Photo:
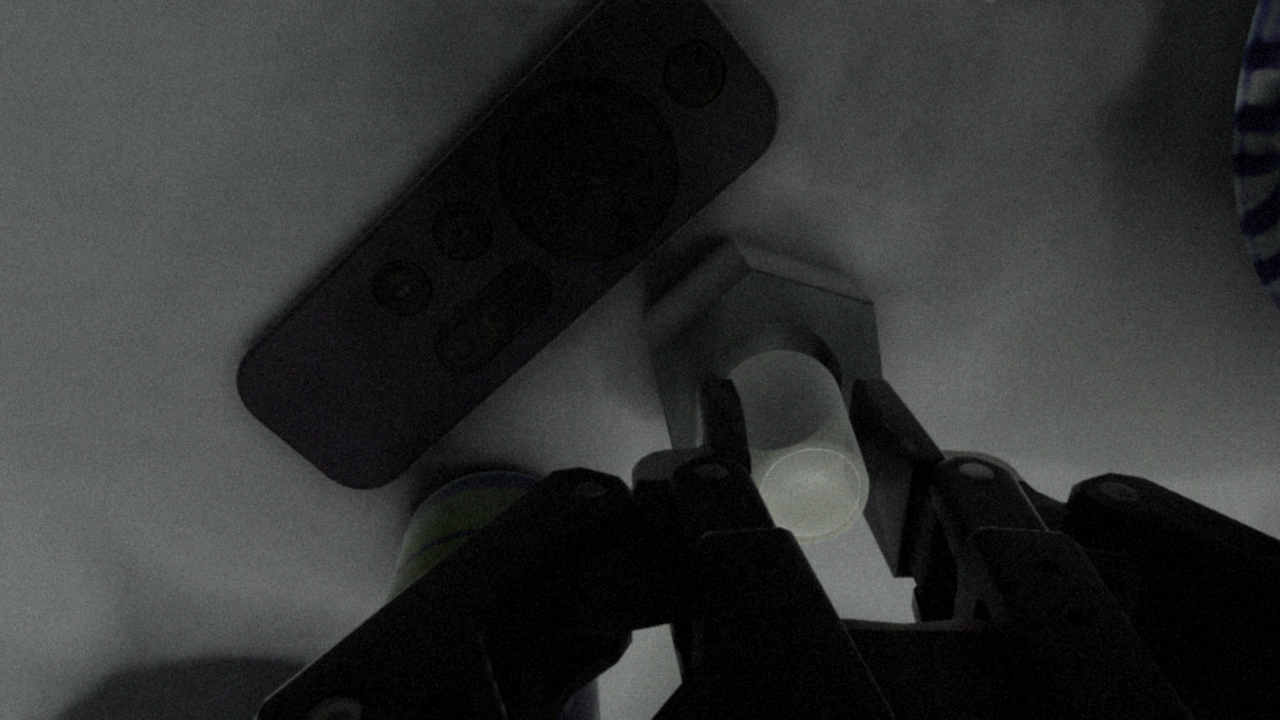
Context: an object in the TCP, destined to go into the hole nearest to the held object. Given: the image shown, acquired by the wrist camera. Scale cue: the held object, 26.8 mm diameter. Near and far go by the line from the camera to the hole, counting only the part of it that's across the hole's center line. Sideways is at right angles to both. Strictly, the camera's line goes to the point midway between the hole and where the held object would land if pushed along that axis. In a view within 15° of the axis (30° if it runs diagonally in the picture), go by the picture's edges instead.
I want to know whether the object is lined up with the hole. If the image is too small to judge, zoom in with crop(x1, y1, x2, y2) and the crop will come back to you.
crop(600, 260, 920, 580)
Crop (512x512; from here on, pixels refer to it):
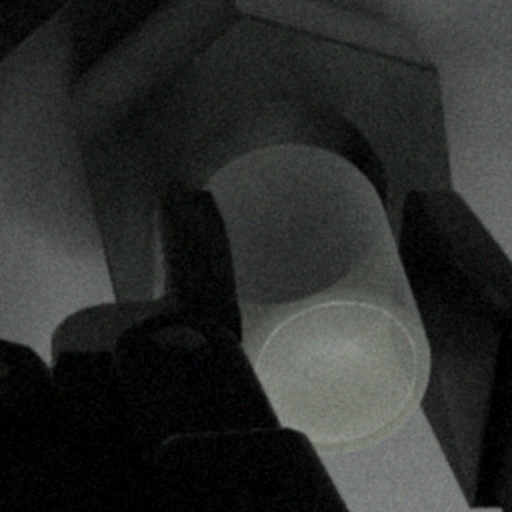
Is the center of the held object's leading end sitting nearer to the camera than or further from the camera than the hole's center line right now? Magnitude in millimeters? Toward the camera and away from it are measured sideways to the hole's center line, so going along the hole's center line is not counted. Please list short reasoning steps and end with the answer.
Leading end at (284, 234), hole at (276, 206)
Gap along the axis ≈ 4.7 mm
Pushed straight in, it lands at (277, 220)
Its miss has a component of 12.7 px further from the camera
Scale that way ≈ 6.43 px/mm
Offset = 12.7 / 6.43 = 2.0 mm
So: further, 2.0 mm
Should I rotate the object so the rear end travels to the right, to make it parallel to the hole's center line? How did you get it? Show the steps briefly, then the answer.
Leading end at (284, 234)
30 mm back along its center line: (324, 351)
If it were straight, that would be at (341, 349)
The difference has a component of 16.0 px to the left
At about 8.81 px/mm, that's 16.0 / 8.81 = 1.8 mm
Its rear end leans asin(1.8 / 30) = 3° that way, so its leading end points to the right
So: yes
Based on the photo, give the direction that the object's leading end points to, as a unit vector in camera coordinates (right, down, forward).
[0.00, -0.39, 0.92]
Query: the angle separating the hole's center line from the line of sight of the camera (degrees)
28 deg
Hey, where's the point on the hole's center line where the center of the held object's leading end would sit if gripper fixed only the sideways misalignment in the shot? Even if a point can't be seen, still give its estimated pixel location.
(283, 221)
